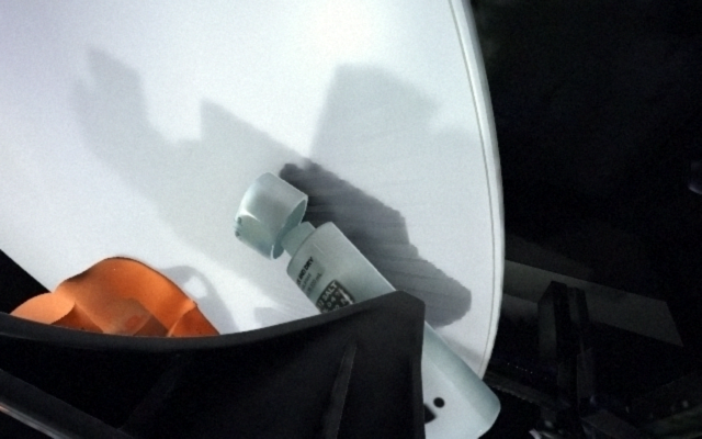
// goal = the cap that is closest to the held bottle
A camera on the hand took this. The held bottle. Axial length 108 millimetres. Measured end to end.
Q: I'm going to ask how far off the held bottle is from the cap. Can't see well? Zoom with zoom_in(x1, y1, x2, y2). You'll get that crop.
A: zoom_in(270, 160, 430, 320)
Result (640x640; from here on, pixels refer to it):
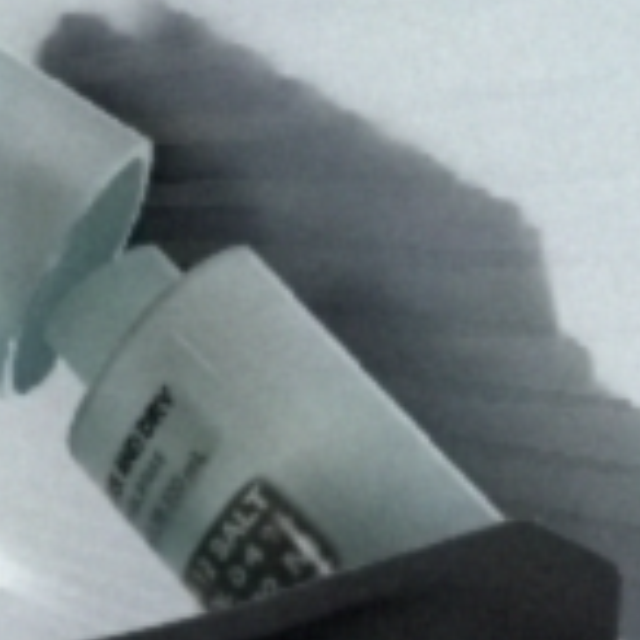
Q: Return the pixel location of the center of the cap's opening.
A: x=75, y=281
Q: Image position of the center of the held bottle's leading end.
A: x=104, y=296
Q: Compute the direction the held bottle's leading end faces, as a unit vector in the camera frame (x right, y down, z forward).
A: [-0.67, -0.68, 0.30]
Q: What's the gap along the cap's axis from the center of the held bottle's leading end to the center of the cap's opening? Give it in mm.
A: 4.1 mm
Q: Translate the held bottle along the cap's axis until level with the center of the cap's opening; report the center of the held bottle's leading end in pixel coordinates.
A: x=77, y=278
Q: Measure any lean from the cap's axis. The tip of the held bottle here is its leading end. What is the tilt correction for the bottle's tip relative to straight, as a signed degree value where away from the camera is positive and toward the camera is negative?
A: -13°
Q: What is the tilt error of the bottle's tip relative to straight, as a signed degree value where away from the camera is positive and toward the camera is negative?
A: +13°
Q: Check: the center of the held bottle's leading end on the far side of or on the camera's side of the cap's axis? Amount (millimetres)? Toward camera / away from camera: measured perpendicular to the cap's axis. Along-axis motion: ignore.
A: Can't tell exactly from this view: probably between 6.0 mm to the camera's side and 6.0 mm to the far side. A closer look or another angle would help.
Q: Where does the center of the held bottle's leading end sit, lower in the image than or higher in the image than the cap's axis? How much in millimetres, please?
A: 0.4 mm higher
